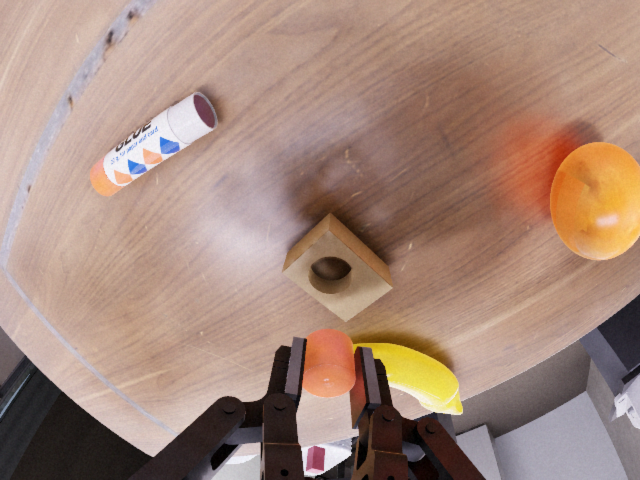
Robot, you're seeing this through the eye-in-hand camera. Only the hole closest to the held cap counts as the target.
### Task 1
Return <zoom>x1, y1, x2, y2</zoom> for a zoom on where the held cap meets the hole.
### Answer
<zoom>240, 250, 440, 450</zoom>
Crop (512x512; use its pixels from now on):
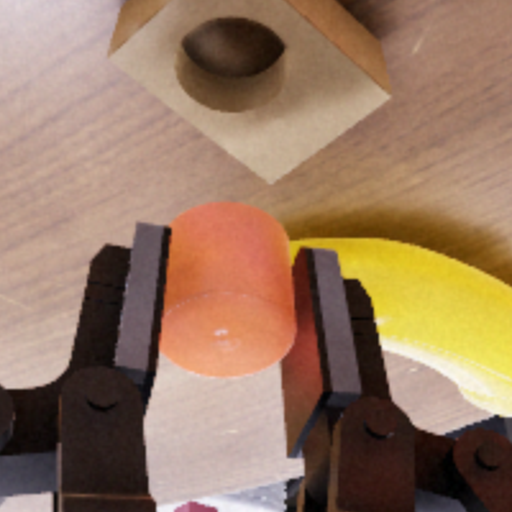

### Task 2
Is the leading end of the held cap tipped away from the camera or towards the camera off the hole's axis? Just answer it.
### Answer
Away

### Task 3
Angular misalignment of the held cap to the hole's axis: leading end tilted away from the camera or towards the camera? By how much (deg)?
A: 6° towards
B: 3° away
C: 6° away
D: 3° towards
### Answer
C

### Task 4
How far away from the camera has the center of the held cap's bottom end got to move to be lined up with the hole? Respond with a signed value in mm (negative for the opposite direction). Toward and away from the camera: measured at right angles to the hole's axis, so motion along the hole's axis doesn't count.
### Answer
-17.0

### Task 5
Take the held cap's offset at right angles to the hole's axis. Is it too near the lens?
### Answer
No

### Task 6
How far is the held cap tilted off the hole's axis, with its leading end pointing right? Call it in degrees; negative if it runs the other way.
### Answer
-2

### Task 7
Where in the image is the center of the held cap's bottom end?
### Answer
[224, 250]

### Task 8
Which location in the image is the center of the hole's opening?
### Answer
[232, 66]

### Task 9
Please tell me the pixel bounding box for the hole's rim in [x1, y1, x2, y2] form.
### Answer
[174, 16, 290, 112]

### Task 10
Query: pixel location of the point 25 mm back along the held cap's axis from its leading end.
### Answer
[224, 338]

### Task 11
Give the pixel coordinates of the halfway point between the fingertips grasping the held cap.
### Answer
[227, 291]

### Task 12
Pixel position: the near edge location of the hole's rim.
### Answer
[234, 16]

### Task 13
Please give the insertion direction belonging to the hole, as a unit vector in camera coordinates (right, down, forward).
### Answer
[0.06, -0.46, 0.88]

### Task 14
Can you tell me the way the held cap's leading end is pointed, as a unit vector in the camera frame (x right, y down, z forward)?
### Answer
[0.02, -0.37, 0.93]

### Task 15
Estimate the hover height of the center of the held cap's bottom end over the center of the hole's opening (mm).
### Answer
44.2 mm

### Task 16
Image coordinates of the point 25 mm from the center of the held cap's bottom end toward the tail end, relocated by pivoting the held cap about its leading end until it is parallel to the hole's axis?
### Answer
[219, 346]

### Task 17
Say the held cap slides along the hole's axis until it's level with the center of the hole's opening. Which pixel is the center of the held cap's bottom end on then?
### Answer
[231, 121]
